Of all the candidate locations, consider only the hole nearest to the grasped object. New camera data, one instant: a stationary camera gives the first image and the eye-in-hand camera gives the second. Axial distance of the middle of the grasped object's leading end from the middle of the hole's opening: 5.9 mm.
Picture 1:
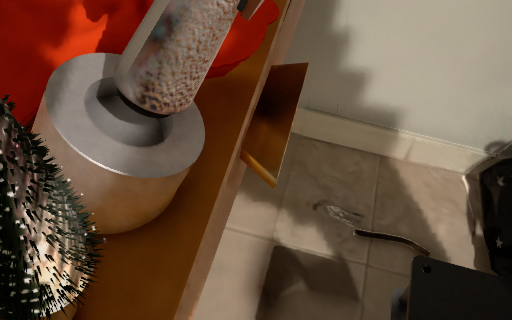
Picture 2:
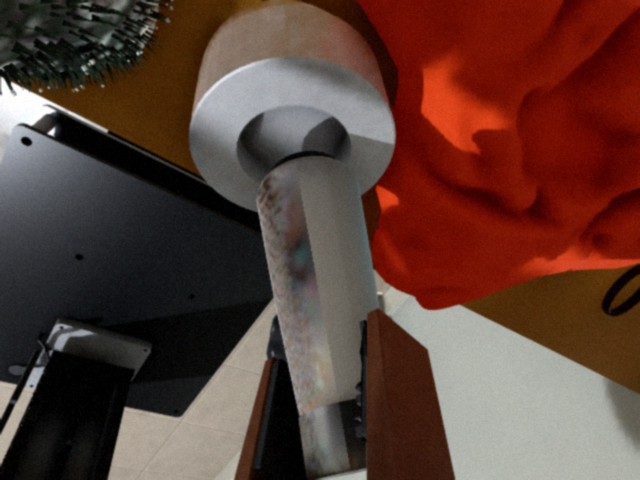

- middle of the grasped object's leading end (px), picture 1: x=145, y=98
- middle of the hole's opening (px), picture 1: x=130, y=110
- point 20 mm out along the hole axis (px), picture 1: x=143, y=84
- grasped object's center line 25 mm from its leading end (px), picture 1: x=166, y=61
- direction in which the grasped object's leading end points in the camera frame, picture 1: [-0.50, 0.67, 0.55]
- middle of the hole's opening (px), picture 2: x=294, y=153
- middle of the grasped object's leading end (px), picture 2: x=304, y=176
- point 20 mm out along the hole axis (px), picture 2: x=296, y=188
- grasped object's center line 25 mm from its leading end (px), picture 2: x=313, y=225
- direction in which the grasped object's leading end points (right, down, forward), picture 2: [-0.16, -0.86, 0.49]
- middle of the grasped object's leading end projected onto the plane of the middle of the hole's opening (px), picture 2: x=304, y=166
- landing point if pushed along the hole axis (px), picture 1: x=142, y=105
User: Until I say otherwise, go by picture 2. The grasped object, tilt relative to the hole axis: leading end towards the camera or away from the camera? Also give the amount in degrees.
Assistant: 5.7° towards
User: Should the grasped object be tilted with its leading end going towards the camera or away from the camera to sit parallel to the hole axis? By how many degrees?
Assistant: 5.7° away
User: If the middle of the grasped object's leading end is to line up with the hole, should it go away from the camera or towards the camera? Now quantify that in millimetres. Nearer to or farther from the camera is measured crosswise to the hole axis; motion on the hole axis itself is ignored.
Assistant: 8 mm towards
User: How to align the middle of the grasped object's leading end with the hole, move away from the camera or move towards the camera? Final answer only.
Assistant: towards
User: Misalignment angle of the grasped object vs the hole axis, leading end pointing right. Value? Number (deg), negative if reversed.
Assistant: -4.9
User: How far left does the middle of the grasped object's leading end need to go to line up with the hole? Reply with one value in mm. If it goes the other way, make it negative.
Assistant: 4
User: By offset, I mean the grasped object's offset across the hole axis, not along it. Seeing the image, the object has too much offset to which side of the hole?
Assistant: The right
